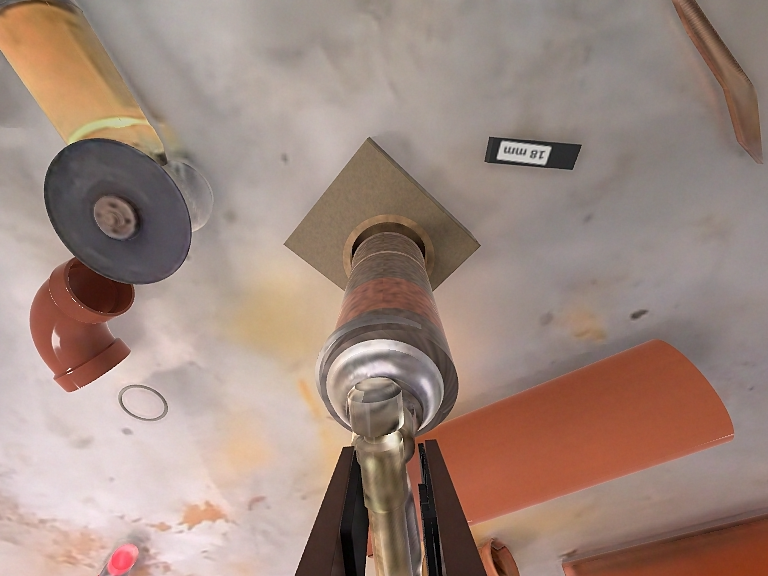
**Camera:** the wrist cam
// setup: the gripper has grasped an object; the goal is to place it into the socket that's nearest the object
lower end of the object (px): (388, 267)
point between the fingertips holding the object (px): (392, 478)
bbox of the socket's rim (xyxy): [350, 222, 427, 294]
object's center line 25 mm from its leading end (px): (388, 277)
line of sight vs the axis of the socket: 20°
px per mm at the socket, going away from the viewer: 1.0
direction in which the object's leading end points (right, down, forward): [0.01, -0.39, 0.92]
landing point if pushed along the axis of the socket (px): (388, 266)
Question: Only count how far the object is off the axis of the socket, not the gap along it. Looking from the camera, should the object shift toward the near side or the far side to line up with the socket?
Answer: Near side
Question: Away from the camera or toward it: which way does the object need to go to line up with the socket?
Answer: toward
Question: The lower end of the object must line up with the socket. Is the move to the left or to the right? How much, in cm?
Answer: 0.04 cm right
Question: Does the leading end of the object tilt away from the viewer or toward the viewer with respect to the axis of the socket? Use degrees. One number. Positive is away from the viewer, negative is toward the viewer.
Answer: +2
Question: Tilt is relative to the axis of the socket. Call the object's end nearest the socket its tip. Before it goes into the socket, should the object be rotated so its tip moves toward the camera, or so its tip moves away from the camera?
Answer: It should be rotated so its tip moves toward the camera.
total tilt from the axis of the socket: 2°
